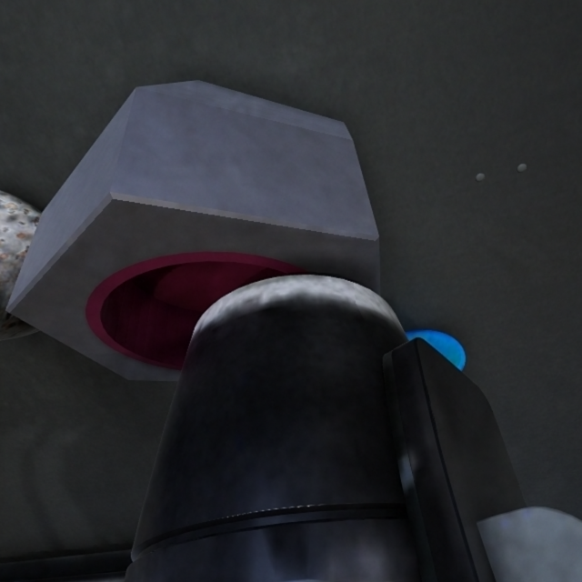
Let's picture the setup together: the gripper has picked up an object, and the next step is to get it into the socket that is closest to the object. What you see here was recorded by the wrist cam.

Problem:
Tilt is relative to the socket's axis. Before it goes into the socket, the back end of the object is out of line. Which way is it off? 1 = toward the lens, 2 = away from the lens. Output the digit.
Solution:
1
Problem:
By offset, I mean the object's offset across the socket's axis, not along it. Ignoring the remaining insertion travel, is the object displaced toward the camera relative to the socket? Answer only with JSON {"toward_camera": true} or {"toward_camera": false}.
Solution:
{"toward_camera": true}
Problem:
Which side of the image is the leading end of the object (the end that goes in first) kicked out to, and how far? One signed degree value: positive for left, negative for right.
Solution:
-2°
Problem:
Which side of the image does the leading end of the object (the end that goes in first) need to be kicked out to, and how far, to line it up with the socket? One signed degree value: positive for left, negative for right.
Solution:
2°
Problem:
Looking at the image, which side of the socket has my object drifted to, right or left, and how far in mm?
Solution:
Right, 19.1 mm
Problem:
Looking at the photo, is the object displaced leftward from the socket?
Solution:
No
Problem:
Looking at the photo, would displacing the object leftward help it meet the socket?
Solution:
Yes
